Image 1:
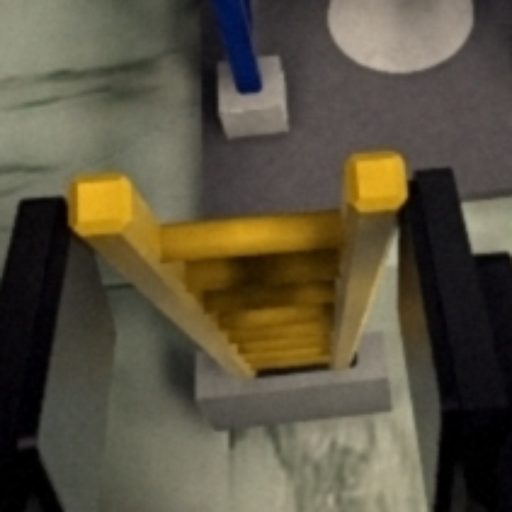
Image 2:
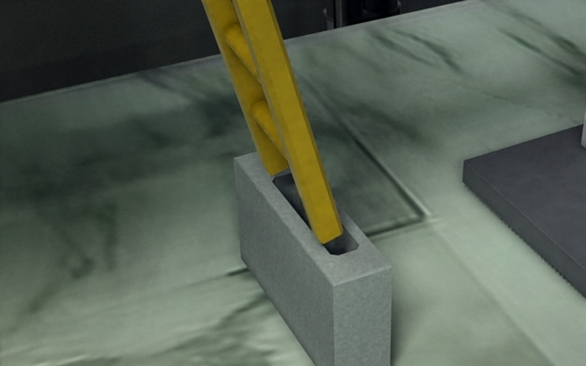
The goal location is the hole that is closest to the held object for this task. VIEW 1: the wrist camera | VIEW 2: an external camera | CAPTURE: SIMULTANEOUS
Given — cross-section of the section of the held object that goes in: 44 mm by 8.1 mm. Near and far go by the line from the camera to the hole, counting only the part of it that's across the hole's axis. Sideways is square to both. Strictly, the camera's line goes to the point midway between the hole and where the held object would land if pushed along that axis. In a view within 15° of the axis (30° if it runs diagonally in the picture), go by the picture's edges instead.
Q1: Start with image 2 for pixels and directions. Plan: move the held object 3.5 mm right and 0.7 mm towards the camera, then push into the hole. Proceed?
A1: No. Swing the held object's top 12° right and 10° away from the camera, pivoting on its lower end. Then make that move, and guide it straight in.
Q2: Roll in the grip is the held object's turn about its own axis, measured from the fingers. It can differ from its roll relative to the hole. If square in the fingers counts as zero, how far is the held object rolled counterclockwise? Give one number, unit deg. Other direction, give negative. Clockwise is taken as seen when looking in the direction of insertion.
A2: 0
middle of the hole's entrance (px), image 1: (298, 361)
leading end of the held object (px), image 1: (292, 365)
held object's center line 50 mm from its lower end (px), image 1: (288, 351)
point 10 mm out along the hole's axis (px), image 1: (295, 352)
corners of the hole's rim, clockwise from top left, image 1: (239, 356), (355, 343), (357, 366), (240, 380)
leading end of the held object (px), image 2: (302, 199)
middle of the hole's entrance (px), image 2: (313, 211)
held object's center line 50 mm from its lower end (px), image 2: (260, 77)
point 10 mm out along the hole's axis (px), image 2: (313, 185)
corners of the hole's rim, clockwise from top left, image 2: (269, 178), (297, 171), (362, 247), (332, 257)
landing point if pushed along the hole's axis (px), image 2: (302, 210)
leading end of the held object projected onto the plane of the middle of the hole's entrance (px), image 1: (293, 369)
